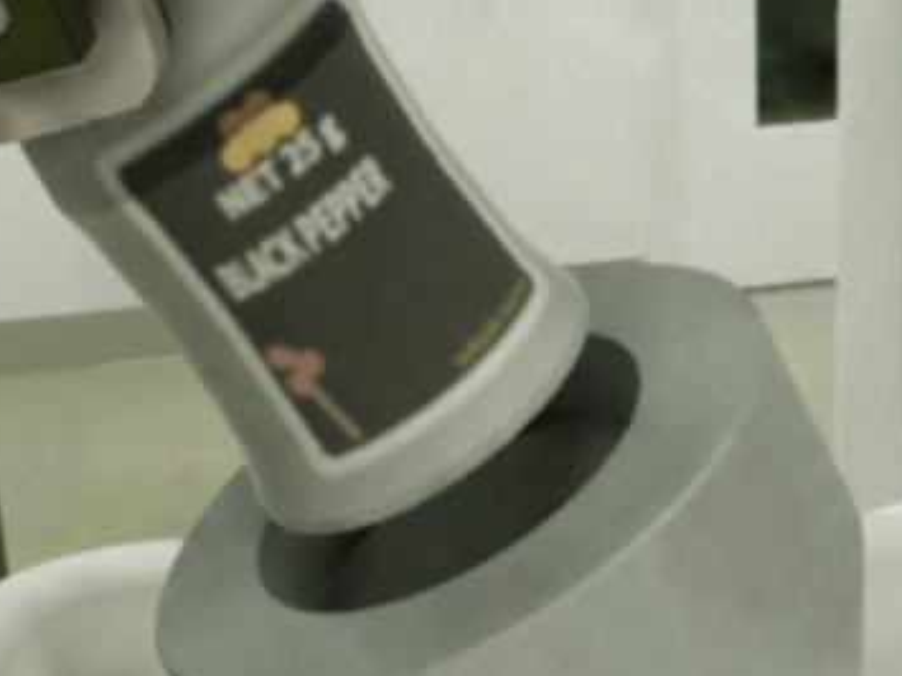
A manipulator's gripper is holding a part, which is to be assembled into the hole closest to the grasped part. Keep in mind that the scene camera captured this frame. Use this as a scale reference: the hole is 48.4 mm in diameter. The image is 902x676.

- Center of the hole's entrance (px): x=442, y=464
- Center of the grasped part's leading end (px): x=425, y=403
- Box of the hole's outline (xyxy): [256, 332, 640, 613]
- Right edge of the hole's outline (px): x=628, y=350
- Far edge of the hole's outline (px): x=398, y=391
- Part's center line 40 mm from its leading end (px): x=223, y=124
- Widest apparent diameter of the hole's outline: 436 px
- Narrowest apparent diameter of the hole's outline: 189 px
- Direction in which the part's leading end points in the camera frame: [0.55, 0.72, 0.42]
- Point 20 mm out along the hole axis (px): x=353, y=322
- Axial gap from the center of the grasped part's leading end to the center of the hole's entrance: 4 mm
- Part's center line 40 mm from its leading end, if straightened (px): x=244, y=109
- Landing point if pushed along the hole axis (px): x=440, y=427
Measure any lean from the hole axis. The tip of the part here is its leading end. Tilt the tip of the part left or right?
Left
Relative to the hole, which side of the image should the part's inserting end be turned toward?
Left
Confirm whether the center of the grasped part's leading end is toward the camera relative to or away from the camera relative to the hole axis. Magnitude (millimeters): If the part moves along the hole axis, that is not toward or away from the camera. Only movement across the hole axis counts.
Away, 9 mm
